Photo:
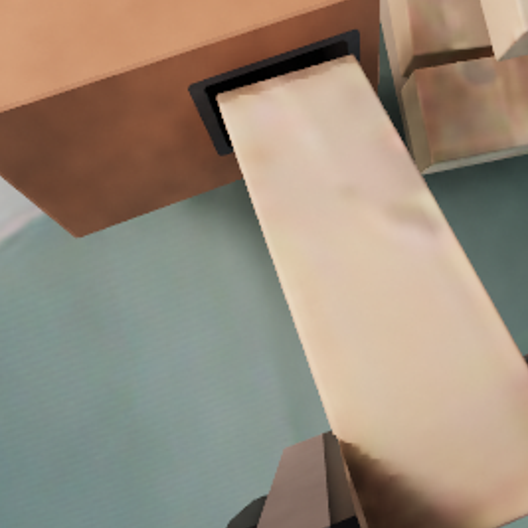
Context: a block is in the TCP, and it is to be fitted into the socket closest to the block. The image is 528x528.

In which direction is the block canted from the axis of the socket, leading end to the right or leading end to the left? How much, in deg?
Right, 1 degree
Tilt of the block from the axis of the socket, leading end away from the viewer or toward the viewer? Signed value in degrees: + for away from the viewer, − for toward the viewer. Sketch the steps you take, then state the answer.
Leading end at [292, 105]
50 mm back along its center line: [398, 345]
If it were straight, that would be at [409, 350]
The difference has a component of 7.5 px toward the viewer
At about 1.44 px/mm, that's 7.5 / 1.44 = 5.2 mm
Its tail end leans asin(5.2 / 50) = 6° that way, so its leading end points away from the viewer
Answer: +6
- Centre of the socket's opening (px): [284, 97]
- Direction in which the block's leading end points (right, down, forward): [-0.36, -0.84, 0.42]
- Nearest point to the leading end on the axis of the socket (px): [289, 108]
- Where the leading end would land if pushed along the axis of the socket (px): [287, 95]
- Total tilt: 6 degrees
